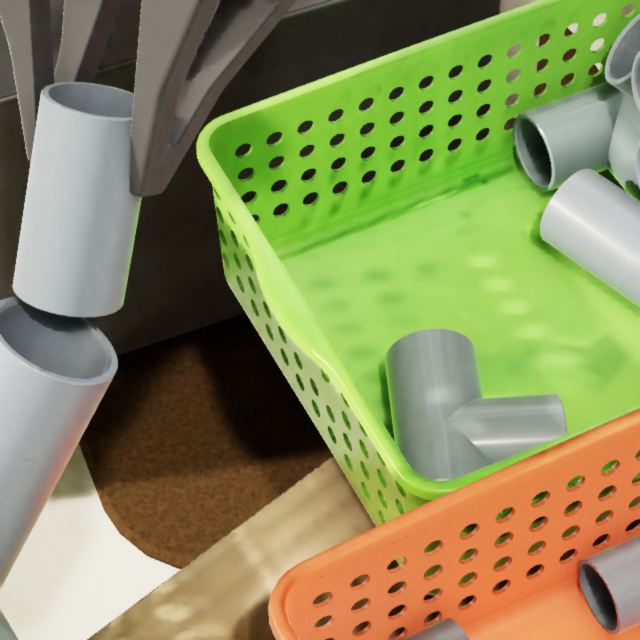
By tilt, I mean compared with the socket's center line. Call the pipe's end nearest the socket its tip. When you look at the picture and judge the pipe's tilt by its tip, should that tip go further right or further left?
The tip should go further left.
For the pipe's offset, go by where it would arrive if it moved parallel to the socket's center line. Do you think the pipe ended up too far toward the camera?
No
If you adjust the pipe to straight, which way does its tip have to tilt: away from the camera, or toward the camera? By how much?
Away from the camera, 5 degrees
